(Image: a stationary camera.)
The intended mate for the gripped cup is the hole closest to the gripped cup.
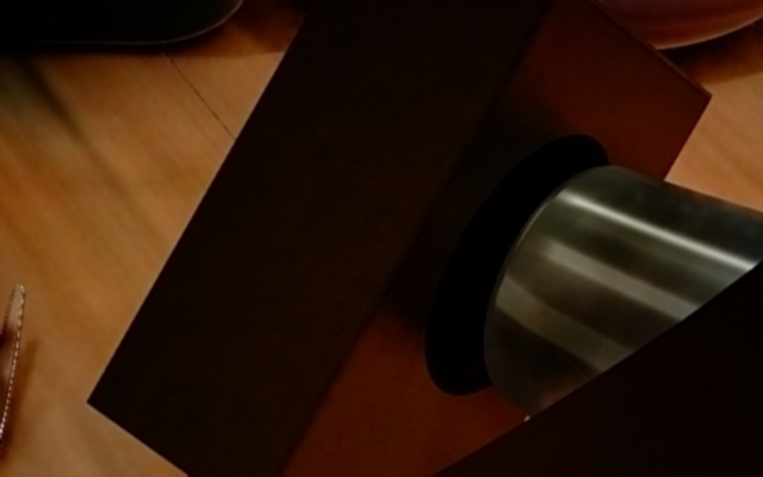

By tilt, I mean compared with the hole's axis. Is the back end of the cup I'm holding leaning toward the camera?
Yes.

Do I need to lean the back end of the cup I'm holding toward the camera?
No.

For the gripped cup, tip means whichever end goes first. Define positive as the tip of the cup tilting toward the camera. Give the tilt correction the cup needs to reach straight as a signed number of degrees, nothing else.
5

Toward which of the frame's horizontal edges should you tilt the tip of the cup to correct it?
Toward the top edge

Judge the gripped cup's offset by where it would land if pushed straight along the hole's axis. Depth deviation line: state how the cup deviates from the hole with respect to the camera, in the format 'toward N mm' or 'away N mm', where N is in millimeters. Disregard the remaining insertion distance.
away 8.8 mm

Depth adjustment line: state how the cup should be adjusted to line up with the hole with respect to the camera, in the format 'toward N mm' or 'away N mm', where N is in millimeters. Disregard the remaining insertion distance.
toward 8.8 mm
